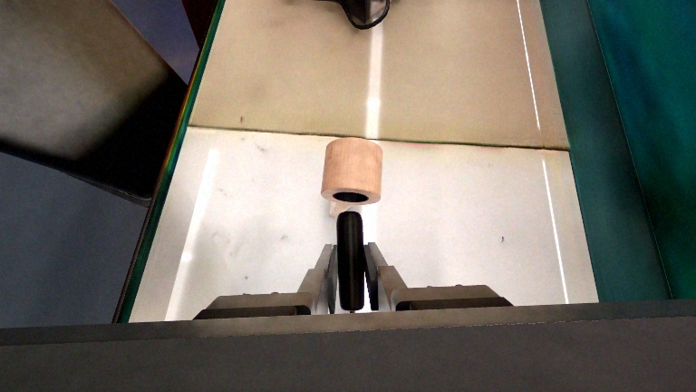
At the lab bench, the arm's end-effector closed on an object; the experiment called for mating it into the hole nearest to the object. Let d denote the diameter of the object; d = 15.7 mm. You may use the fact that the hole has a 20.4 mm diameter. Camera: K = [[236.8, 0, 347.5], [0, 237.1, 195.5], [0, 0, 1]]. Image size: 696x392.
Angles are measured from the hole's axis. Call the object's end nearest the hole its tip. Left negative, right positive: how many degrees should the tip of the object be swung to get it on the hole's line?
6°
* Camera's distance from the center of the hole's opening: 14.5 cm
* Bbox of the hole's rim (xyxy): [333, 192, 367, 202]
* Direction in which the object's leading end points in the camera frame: [-0.03, -0.96, 0.27]
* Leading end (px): [349, 212]
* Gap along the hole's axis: 9.4 mm
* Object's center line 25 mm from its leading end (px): [350, 255]

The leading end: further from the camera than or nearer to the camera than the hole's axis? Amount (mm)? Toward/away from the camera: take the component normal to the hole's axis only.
Unclear from this view: somewhere between 2.0 mm nearer and 7.0 mm further. I'd look again from closer, or from another side.
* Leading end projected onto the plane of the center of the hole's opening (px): [350, 197]
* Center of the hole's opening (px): [350, 197]
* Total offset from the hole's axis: 0.1 mm
